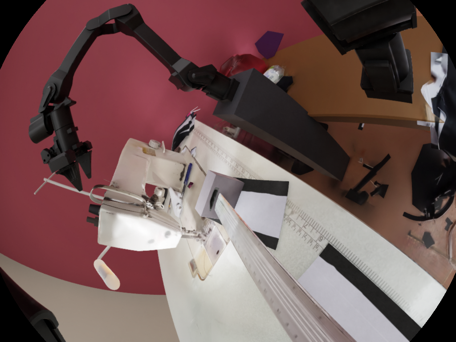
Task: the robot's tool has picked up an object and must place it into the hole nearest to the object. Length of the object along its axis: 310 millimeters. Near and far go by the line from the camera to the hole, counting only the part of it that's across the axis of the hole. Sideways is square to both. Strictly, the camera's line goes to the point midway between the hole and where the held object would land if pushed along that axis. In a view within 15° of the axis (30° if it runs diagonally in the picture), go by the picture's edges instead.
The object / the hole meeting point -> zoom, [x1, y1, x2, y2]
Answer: [160, 150, 260, 250]
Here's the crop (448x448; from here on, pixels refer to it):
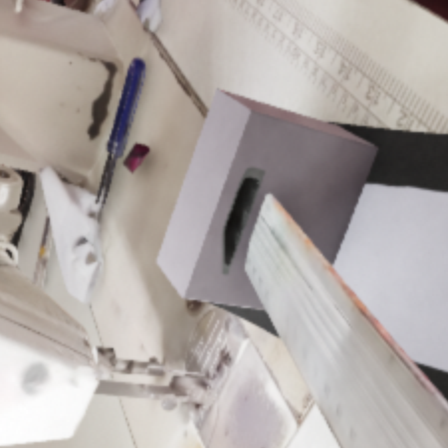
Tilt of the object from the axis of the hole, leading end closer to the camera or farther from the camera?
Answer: Farther
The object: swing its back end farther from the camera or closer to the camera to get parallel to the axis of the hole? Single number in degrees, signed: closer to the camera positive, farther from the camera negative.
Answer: -14
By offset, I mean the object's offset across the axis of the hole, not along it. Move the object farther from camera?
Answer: No
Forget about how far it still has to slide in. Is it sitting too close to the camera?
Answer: No
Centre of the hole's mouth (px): (236, 221)
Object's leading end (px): (256, 231)
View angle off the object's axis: 21°
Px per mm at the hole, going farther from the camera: 2.4
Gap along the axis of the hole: 5 mm
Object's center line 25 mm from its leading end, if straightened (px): (288, 260)
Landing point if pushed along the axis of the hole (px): (250, 225)
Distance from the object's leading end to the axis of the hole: 6 mm
